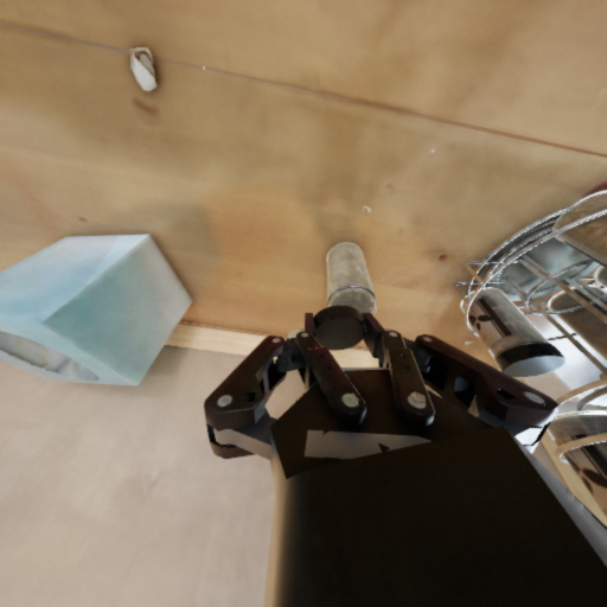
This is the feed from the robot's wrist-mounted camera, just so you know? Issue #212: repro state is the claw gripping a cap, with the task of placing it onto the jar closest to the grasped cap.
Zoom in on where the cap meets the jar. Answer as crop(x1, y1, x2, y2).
crop(250, 240, 390, 380)
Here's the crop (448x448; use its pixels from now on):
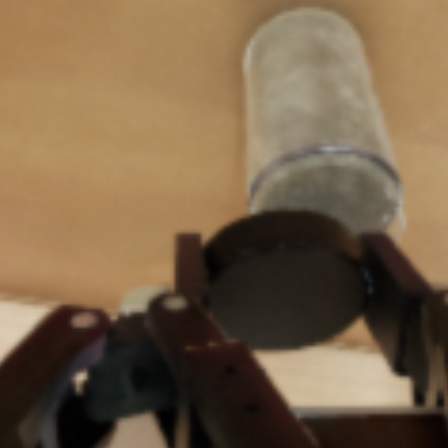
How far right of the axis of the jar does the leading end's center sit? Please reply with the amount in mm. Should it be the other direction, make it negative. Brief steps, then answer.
Leading end at x=276, y=267, jar at x=327, y=233
Gap along the axis ≈ 8.8 mm
Pushed straight on, it lands at x=275, y=243
Its miss has a component of 52.9 px left
Scale that way ≈ 3.71 px/mm
Offset = 52.9 / 3.71 = 14.3 mm
Answer: -14.3
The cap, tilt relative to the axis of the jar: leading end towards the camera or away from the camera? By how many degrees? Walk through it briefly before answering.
If it were straight, the cap would be seen about 51° from end-on
It's seen about 50° from end-on
Its rear end leans 51 - 50 = 1° towards the camera, so its leading end points away from the camera
Answer: 1 deg away
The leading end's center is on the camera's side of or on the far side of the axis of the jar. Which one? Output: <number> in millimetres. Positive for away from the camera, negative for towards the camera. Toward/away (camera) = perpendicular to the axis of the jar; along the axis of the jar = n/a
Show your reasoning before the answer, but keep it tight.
Leading end at x=276, y=267, jar at x=327, y=233
Gap along the axis ≈ 8.8 mm
Pushed straight on, it lands at x=275, y=243
Its miss has a component of 5.1 px away from the camera
Scale that way ≈ 2.4 px/mm
Offset = 5.1 / 2.4 = 2.1 mm
Answer: 2.1
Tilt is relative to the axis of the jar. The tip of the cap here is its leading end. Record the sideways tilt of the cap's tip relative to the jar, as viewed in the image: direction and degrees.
Left, 6°
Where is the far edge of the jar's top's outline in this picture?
x=330, y=279
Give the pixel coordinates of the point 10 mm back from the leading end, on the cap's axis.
x=282, y=297
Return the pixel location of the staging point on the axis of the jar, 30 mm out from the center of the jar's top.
x=340, y=326
